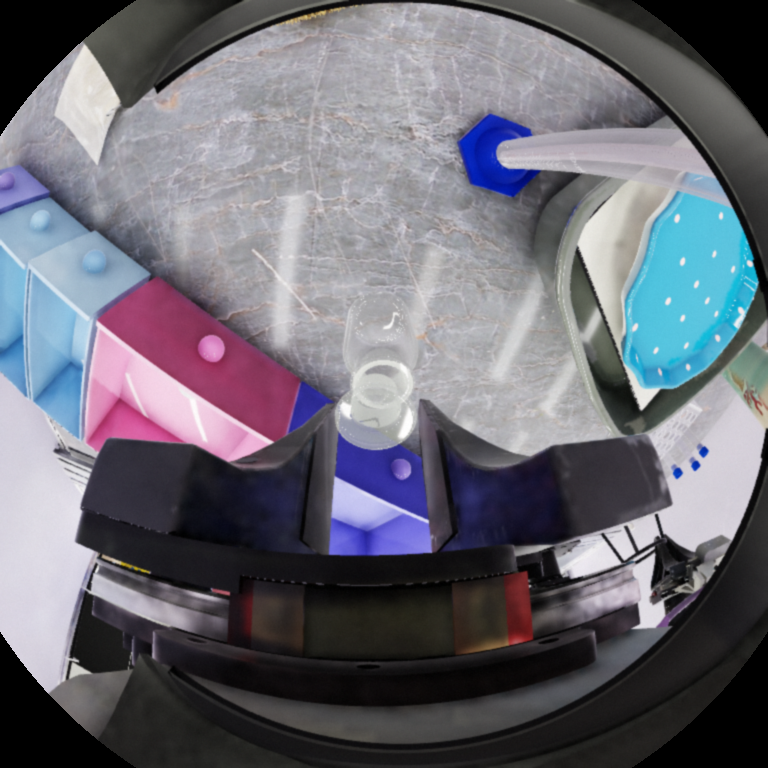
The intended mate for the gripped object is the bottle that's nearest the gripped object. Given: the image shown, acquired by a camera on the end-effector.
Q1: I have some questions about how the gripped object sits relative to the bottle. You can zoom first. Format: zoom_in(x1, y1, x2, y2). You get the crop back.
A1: zoom_in(320, 350, 440, 470)
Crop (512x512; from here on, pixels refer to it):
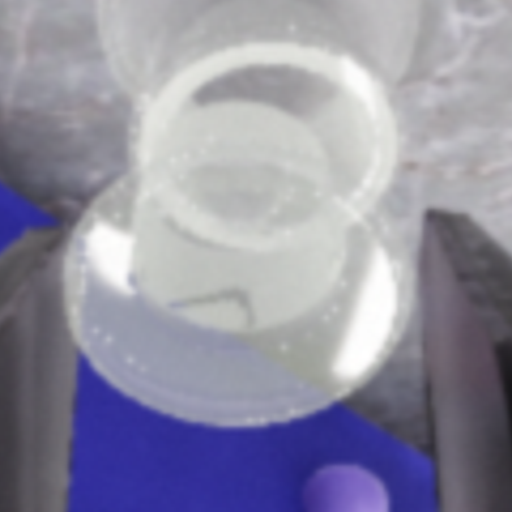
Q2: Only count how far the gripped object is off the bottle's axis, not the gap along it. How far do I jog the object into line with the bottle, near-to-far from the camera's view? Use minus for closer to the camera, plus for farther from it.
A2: -2.4 mm
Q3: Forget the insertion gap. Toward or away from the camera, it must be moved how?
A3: Toward the camera
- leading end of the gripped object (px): (236, 179)
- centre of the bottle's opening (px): (268, 151)
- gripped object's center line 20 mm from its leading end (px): (237, 282)
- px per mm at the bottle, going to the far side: 6.6
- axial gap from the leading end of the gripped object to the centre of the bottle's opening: 2.1 mm
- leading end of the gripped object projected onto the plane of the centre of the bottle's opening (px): (236, 168)
